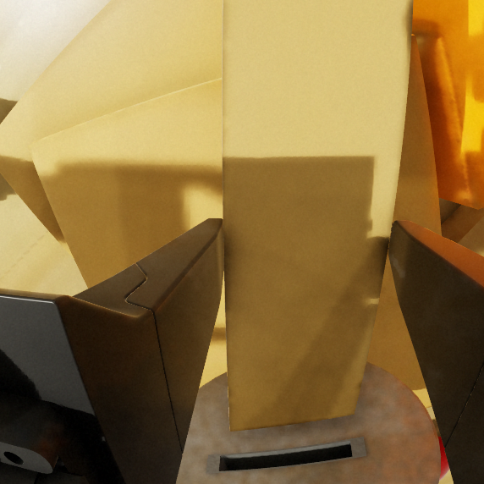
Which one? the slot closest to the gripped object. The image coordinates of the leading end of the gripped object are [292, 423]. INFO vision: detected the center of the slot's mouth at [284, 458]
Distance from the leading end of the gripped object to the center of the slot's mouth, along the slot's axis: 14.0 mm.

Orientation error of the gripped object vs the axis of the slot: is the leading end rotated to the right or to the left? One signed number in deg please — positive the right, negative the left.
-14.7
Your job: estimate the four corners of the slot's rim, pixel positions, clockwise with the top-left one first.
[220, 455], [350, 440], [352, 456], [218, 471]
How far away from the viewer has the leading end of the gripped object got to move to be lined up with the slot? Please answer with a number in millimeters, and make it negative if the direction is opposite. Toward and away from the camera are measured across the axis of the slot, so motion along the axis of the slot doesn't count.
-4.2
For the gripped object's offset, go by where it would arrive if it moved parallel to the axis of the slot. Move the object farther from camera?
No
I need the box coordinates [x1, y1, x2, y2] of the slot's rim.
[218, 440, 352, 471]
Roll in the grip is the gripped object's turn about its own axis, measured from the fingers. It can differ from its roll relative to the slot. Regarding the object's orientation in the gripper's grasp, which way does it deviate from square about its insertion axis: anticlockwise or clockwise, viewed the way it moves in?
Anticlockwise
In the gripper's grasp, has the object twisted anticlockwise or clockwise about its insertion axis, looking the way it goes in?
Anticlockwise
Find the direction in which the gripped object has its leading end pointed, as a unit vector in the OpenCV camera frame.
[-0.02, 0.92, 0.38]
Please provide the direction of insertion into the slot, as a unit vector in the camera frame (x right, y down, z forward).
[0.23, 0.88, 0.41]
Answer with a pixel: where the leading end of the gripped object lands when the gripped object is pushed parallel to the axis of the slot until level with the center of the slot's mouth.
[299, 443]
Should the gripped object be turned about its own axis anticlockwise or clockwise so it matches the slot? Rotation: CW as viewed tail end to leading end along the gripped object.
Clockwise
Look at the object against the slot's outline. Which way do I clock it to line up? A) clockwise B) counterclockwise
A
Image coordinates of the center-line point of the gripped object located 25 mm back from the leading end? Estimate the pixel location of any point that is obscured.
[298, 375]
